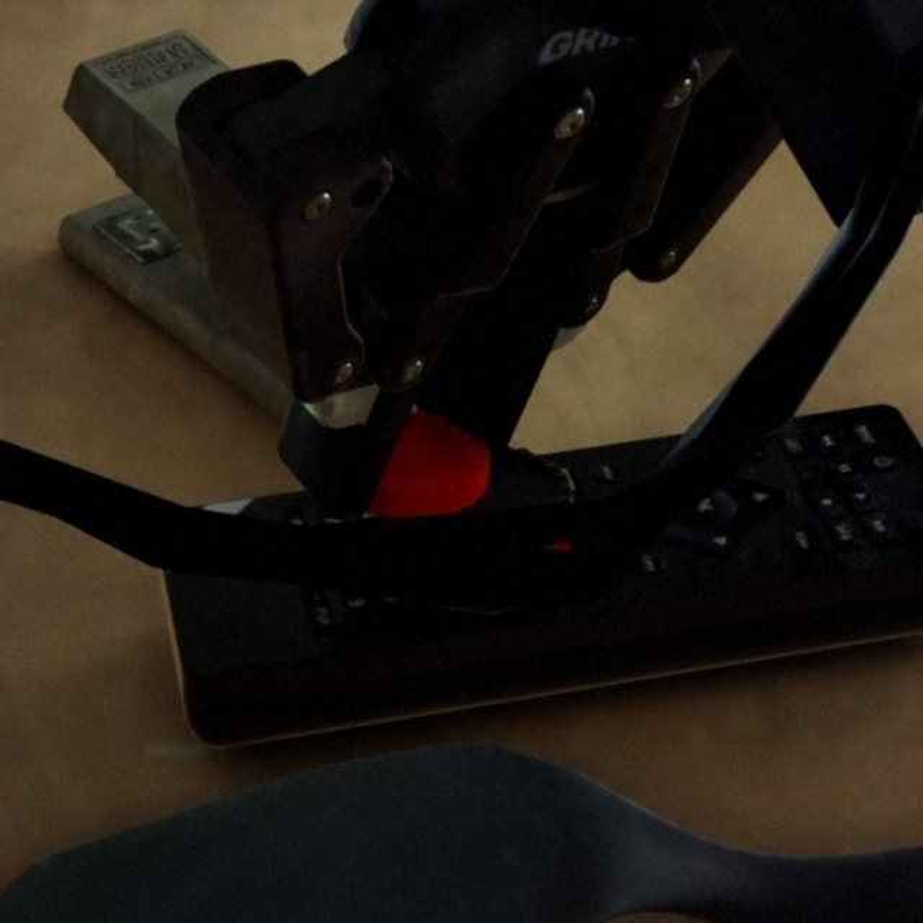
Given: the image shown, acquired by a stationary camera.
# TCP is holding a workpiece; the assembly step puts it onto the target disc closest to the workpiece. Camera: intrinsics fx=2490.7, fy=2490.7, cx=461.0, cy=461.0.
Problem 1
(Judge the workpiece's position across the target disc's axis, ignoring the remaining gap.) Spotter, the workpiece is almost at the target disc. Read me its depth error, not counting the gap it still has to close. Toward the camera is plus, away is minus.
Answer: +5 mm

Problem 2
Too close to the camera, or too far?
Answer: Too close.

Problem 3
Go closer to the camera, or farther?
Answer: Farther.

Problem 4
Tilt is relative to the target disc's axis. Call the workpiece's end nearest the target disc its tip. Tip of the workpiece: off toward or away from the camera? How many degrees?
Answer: Toward, 6°

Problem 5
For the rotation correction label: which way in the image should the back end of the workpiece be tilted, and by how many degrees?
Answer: Left, 6°

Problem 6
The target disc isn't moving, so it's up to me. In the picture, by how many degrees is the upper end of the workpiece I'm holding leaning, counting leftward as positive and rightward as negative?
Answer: -6°

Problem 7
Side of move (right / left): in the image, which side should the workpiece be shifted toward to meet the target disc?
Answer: Right

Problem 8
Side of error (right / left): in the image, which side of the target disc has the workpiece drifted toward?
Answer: Left

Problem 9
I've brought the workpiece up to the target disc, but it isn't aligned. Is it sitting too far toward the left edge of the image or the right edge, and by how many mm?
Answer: The left edge, 17 mm
